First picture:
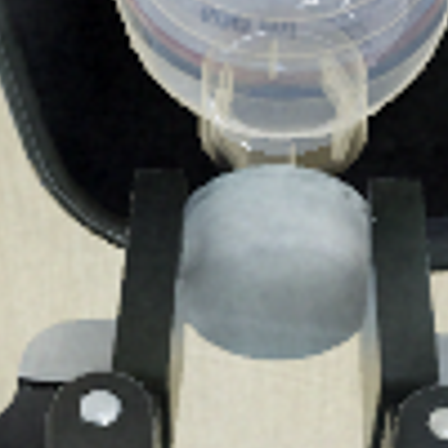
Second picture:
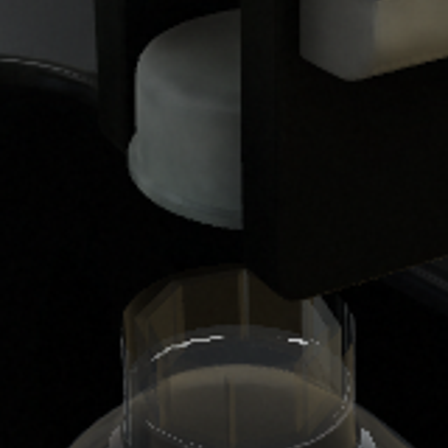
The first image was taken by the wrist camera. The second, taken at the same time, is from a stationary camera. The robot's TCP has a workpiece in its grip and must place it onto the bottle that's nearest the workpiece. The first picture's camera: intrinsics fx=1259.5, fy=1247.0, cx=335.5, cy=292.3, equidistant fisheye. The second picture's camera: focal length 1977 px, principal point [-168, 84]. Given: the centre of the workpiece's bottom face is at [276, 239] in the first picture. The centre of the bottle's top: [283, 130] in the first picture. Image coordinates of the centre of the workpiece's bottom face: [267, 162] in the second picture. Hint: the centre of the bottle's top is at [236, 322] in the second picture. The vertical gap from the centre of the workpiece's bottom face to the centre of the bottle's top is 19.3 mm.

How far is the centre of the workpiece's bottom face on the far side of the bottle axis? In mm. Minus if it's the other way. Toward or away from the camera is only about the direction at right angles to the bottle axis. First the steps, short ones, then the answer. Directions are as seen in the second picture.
The second picture: leading end at [267, 162], bottle at [236, 322]
The first picture: leading end at [276, 239], bottle at [283, 130]
Let g be the gap along the axis, d the offset away from the second picture's camera, and s the offset to the right in the second picture
s ≈ 3.7 mm
In the second picture it looks 16.8 mm out along the axis: 0.83 g + 0.55 d - 0.01 s = 16.8
In the first picture it looks -0.9 mm across the axis (right is positive): 0.85 d - 0.53 s = -0.9
Solving: g = 19.5 mm, d = 1.2 mm
=> 1.2
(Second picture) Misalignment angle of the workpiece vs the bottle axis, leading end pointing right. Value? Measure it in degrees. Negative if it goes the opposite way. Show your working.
Leading end at [267, 162]
10 mm back along its center line: [267, 77]
If it were straight, that would be at [266, 77]
The difference has a component of 1.7 px right
At about 9.9 px/mm, that's 1.7 / 9.9 = 0.2 mm
Its back end leans asin(0.2 / 10) = 1° that way, so its leading end points left
=> -1
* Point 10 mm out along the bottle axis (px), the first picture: [283, 175]
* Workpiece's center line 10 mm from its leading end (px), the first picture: [276, 291]
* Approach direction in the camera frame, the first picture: [-0.03, -0.74, 0.67]
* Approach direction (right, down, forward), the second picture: [0.11, 0.89, 0.44]
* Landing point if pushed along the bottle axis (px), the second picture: [271, 315]
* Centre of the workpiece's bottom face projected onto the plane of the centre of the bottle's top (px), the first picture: [277, 149]
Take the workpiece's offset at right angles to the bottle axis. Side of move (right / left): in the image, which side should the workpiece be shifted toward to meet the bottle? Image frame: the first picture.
Right
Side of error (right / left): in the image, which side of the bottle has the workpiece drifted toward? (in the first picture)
Left
